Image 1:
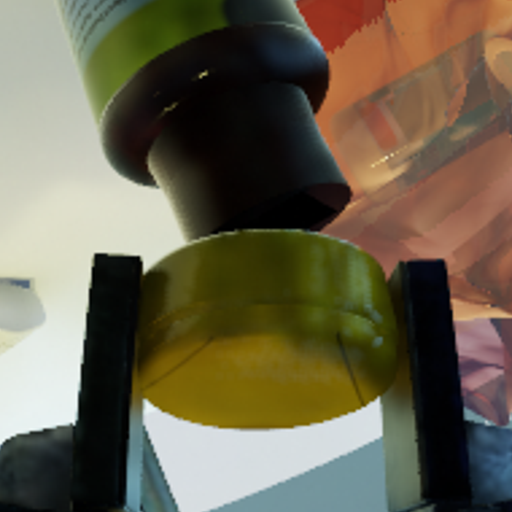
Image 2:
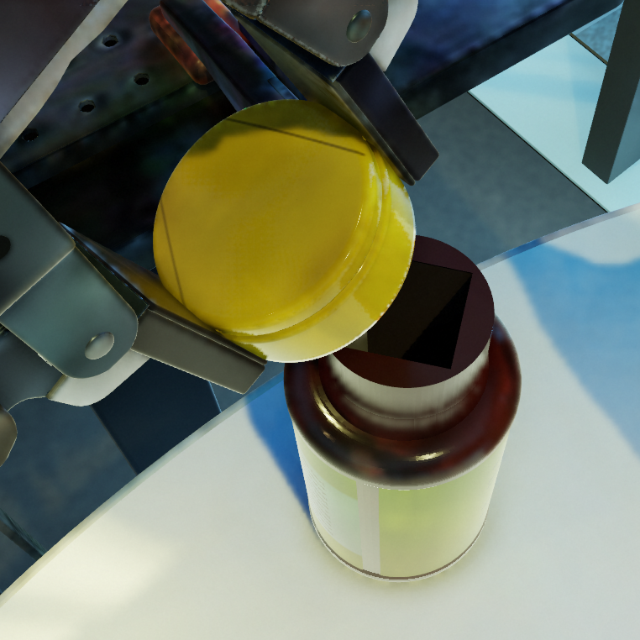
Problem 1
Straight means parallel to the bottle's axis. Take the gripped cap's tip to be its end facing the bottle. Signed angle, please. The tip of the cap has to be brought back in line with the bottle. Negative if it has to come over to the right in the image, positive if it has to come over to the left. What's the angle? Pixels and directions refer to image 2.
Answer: 25°

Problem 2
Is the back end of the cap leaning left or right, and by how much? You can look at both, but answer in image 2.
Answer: Left, 25°

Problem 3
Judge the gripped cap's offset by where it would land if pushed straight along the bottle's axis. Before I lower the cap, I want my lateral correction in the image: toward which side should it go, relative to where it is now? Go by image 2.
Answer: The right.

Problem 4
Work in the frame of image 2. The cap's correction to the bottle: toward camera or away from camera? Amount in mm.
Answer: Toward camera, 3 mm.

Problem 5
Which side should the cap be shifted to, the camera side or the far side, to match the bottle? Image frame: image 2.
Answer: The camera side, 3 mm.

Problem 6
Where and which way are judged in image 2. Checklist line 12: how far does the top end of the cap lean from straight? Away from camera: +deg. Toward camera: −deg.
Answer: -6°

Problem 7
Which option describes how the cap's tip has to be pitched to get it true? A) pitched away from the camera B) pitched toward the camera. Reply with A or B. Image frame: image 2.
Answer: B

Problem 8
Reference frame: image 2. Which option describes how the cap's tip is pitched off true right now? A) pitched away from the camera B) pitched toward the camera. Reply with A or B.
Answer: A
